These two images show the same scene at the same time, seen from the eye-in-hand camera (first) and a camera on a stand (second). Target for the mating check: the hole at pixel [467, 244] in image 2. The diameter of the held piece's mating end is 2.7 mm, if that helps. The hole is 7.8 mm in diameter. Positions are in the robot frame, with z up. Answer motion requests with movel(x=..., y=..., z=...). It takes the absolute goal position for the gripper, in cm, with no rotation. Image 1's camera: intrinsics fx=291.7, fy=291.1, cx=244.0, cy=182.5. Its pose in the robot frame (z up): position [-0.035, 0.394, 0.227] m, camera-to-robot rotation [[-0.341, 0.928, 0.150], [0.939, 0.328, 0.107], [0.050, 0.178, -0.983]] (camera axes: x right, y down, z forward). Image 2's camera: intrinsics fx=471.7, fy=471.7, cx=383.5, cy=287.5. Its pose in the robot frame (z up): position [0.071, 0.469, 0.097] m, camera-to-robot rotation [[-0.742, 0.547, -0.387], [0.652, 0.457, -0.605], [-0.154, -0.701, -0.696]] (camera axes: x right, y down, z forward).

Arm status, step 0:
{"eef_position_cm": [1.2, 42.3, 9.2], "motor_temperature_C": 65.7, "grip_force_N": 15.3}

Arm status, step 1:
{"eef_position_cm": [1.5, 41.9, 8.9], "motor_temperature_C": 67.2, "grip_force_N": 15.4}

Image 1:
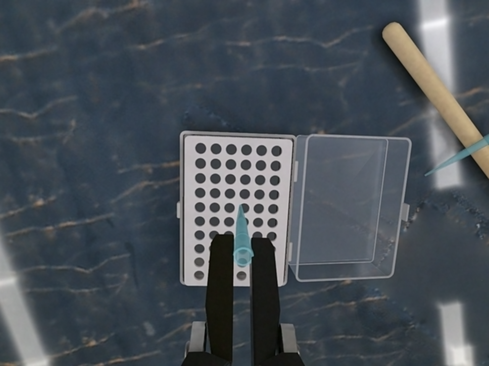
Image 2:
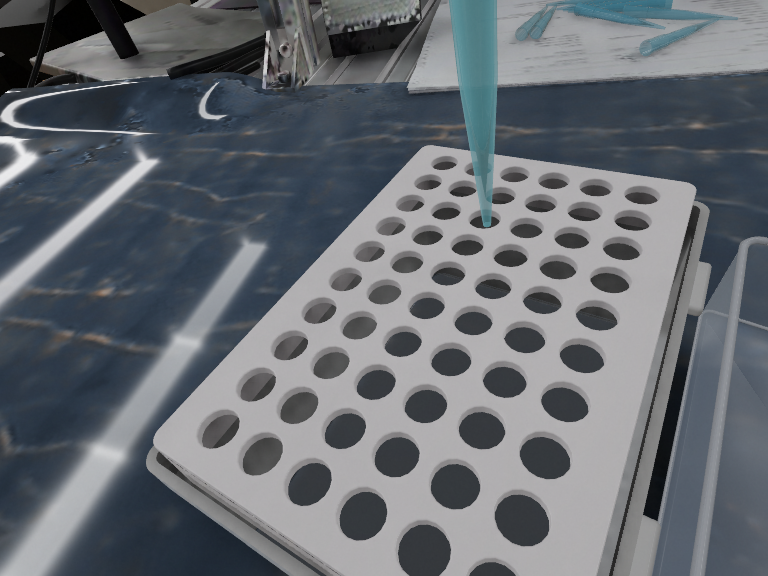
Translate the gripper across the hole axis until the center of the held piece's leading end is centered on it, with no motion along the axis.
movel(x=1.2, y=41.1, z=8.9)
